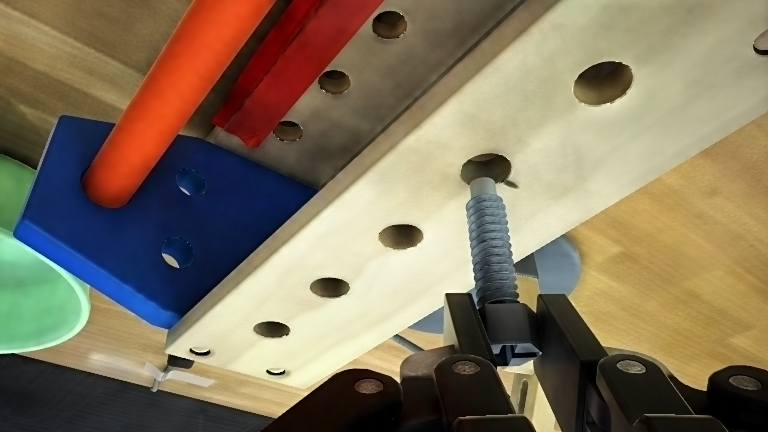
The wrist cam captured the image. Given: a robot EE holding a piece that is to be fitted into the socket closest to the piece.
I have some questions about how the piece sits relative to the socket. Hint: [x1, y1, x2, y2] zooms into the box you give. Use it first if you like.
[390, 120, 600, 330]
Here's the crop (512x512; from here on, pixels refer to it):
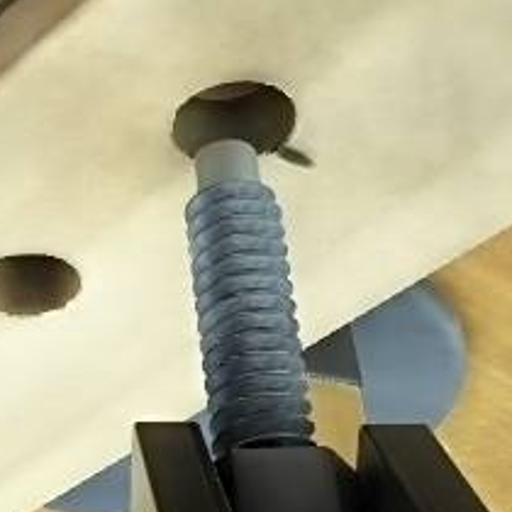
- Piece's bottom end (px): (224,154)
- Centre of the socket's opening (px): (234,124)
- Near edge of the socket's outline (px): (228,83)
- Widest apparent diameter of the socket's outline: 125 px
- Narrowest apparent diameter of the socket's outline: 79 px
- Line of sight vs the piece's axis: 57°
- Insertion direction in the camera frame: [-0.03, -0.80, 0.60]
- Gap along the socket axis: 2.6 mm
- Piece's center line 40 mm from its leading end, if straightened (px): (269,454)
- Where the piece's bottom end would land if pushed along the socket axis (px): (222,137)
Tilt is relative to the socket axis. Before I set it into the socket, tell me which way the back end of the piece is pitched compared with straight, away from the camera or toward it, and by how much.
Away from the camera by 6°
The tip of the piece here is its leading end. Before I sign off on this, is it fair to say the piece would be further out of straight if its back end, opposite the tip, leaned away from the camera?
Yes
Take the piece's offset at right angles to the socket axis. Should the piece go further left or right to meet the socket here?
right
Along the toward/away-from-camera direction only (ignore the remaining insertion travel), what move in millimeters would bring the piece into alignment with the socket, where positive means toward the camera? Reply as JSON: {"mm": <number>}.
{"mm": 2.1}
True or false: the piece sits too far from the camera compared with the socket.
True
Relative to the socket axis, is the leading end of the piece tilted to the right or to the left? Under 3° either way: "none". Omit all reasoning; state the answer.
none
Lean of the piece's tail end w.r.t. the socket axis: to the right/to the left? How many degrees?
Left, 1°
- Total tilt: 6°
